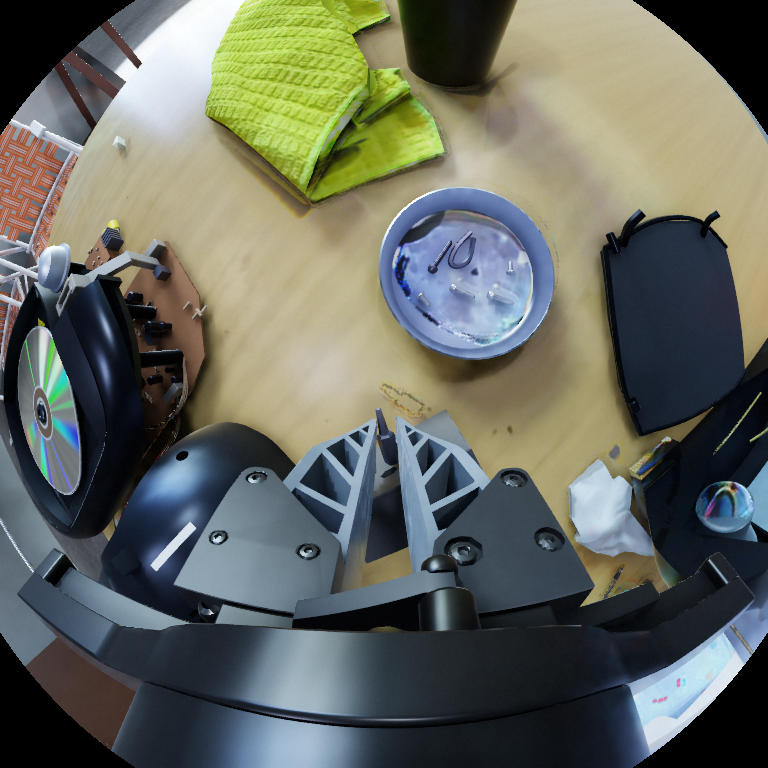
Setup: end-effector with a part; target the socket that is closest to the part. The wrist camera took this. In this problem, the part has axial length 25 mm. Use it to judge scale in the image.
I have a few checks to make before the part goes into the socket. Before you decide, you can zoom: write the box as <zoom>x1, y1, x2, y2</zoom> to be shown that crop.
<zoom>330, 380, 450, 500</zoom>
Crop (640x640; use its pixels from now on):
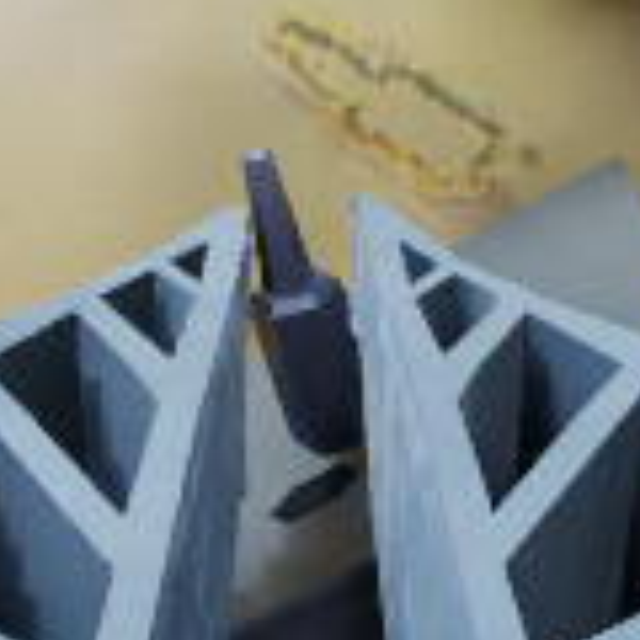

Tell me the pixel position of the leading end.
[340, 435]

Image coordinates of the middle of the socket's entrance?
[314, 492]

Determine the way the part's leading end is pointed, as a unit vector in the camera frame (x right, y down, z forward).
[0.28, 0.91, 0.31]

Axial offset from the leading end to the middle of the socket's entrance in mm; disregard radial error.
2 mm

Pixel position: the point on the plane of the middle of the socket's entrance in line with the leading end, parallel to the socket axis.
[356, 460]

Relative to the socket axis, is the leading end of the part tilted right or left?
Left

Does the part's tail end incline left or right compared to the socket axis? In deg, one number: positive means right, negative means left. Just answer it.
10.9

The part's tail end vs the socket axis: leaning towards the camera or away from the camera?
Towards

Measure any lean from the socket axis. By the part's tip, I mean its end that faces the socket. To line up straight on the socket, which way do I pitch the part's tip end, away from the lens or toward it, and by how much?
Toward the lens, 16.0°
